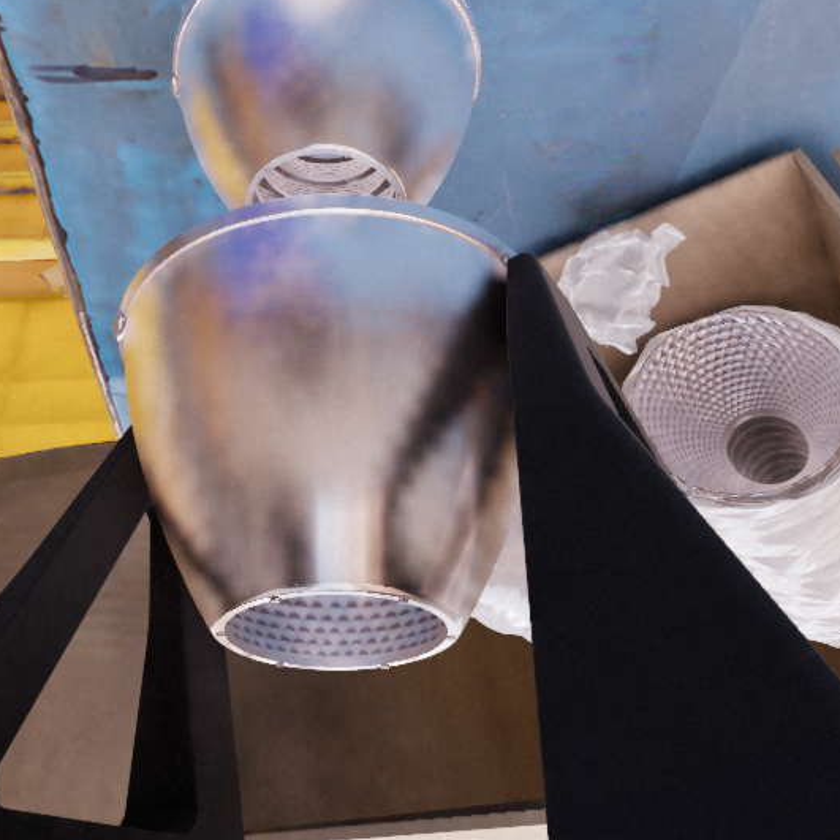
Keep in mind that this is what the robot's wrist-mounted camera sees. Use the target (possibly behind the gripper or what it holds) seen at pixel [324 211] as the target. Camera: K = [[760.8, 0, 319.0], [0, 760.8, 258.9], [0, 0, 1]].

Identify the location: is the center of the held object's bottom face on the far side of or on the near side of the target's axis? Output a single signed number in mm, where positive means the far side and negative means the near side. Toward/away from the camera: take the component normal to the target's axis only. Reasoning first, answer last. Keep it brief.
Leading end at (334, 350), target at (324, 211)
Gap along the axis ≈ 31.2 mm
Pushed straight on, it lands at (334, 222)
Its miss has a component of 10.6 px to the far side
Scale that way ≈ 3.73 px/mm
Offset = 10.6 / 3.73 = 2.8 mm
Answer: 2.8
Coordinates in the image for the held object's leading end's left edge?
(122, 349)
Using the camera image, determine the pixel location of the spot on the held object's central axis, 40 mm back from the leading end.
(335, 595)
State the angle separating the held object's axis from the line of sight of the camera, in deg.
54°
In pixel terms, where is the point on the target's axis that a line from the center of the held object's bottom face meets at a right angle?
(322, 340)
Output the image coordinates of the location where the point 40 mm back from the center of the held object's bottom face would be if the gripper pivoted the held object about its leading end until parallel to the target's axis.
(333, 594)
